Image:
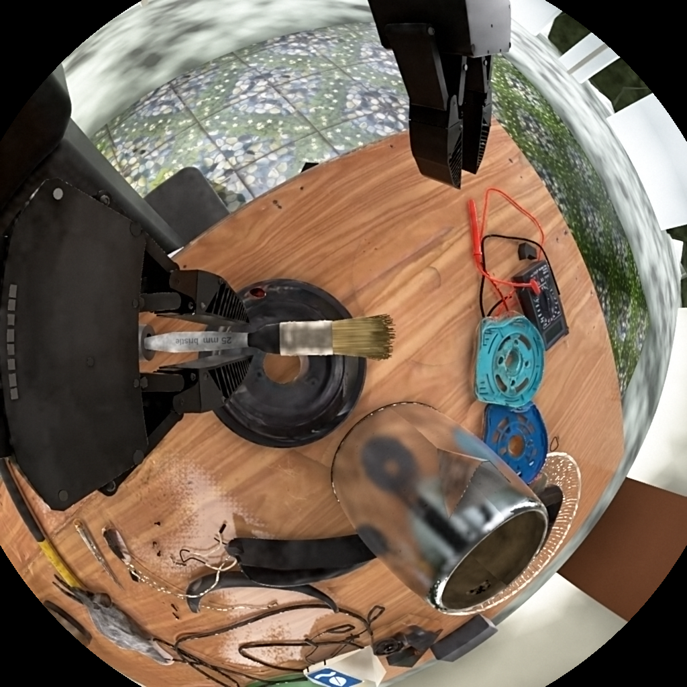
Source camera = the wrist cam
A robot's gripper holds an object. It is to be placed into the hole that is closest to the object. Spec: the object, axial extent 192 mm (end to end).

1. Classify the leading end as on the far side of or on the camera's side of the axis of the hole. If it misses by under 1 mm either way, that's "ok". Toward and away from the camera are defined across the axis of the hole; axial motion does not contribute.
Camera's side
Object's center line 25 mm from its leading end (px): (169, 342)
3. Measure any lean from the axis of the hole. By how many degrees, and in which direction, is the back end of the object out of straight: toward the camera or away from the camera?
14°, toward the camera
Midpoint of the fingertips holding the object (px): (234, 340)
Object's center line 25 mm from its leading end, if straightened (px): (172, 342)
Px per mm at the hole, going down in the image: 1.2
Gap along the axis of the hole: 1.4 mm
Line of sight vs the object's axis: 47°
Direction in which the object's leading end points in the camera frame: [-1.00, 0.02, 0.03]
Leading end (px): (146, 343)
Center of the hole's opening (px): (149, 342)
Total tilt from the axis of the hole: 14°
